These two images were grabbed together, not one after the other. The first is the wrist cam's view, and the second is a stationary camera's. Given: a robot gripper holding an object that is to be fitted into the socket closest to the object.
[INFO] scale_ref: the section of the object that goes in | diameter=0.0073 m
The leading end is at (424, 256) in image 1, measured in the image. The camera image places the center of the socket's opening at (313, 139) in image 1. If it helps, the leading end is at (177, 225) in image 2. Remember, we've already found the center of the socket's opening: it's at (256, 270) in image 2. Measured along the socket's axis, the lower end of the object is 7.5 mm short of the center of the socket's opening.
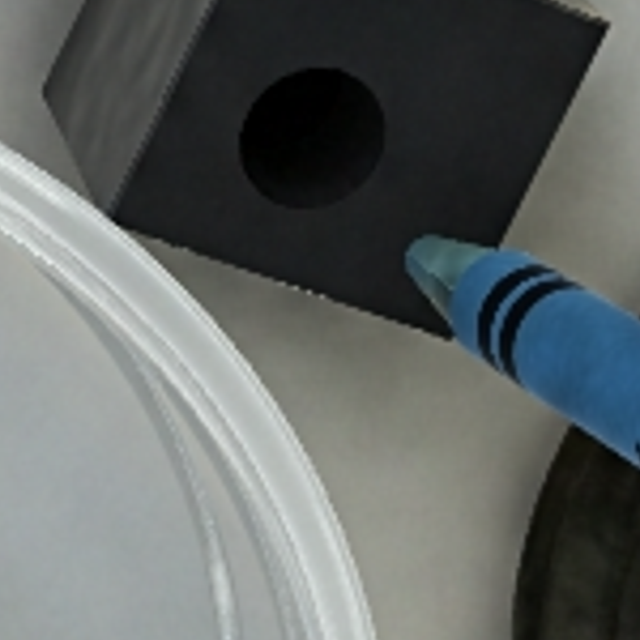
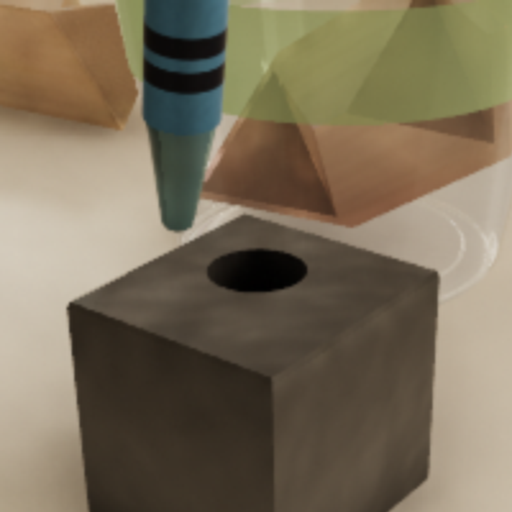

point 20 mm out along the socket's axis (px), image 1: (387, 246)
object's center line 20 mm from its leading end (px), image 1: (548, 334)
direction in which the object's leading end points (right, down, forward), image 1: [-0.45, -0.13, 0.88]
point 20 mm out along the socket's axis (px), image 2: (252, 92)
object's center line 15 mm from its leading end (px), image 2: (182, 94)
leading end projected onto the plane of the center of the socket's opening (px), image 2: (181, 290)
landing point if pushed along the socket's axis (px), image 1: (395, 216)
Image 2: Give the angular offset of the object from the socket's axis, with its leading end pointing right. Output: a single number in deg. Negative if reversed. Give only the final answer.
-5
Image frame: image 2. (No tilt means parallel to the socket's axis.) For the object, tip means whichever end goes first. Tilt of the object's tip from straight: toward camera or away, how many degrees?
Away, 10°
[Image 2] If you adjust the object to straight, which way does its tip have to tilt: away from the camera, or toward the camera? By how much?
Toward the camera, 10 degrees
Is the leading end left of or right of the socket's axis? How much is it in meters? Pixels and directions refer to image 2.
0.008 m left
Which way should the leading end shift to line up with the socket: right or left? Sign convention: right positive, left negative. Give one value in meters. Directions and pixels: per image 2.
0.008
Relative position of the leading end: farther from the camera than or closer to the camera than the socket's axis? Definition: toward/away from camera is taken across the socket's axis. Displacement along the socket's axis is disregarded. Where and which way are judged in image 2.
closer
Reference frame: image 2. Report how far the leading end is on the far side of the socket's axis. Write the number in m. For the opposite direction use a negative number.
-0.004
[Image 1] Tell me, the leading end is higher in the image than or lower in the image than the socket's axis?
lower
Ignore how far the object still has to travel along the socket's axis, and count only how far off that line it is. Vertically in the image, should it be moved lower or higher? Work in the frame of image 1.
Higher
